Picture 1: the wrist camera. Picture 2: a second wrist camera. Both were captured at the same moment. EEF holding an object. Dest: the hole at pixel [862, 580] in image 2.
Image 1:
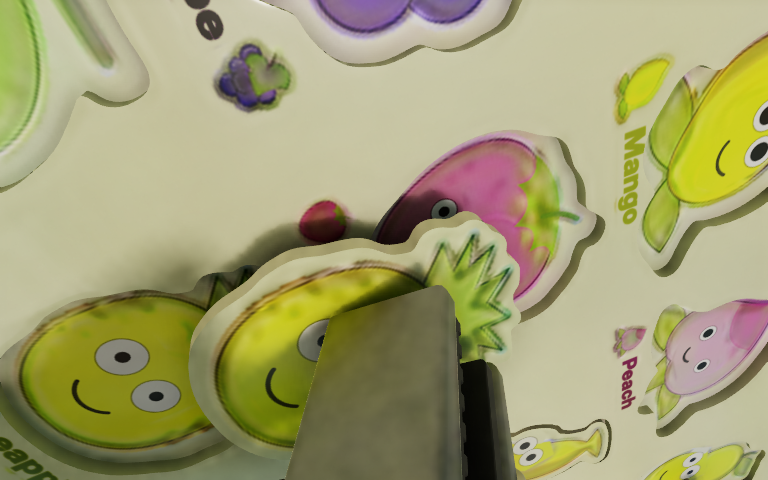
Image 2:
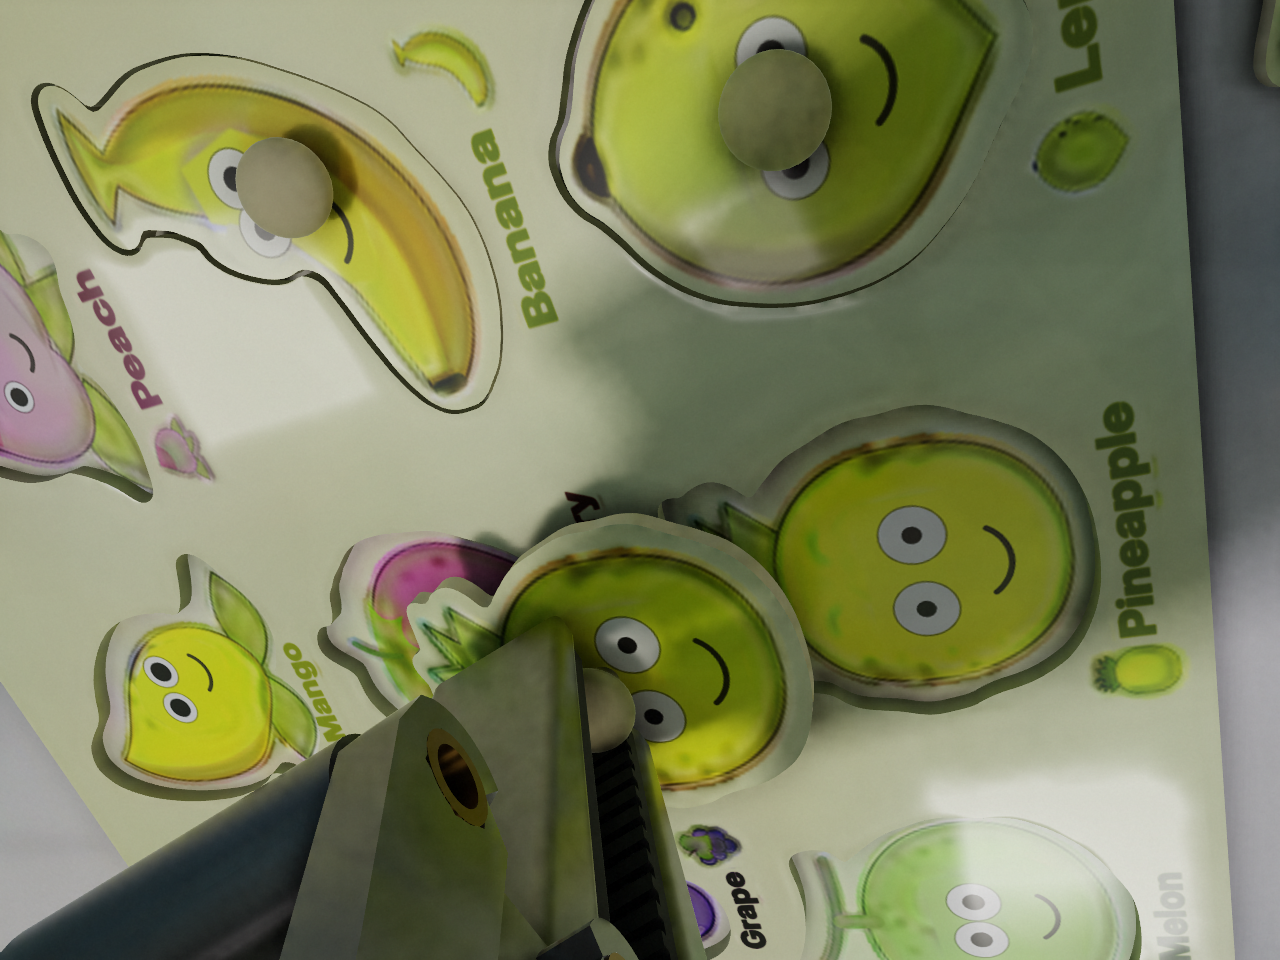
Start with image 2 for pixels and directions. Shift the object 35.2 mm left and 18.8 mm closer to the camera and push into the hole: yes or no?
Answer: No. That move goes the wrong way. Shift the object 35.2 mm right and 18.8 mm closer to the camera. Then slide it straight in.
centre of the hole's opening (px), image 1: [180, 381]
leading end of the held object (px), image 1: [367, 339]
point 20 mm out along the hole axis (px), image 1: [167, 468]
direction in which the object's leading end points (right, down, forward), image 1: [-0.28, -0.49, 0.83]
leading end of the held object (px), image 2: [605, 671]
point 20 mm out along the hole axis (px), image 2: [865, 661]
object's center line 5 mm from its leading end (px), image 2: [595, 692]
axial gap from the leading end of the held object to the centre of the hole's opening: 11.3 mm
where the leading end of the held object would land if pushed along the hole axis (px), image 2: [621, 629]
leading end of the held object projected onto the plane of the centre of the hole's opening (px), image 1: [355, 303]
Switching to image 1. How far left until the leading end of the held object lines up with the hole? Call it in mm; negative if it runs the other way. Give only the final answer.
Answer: 36.5
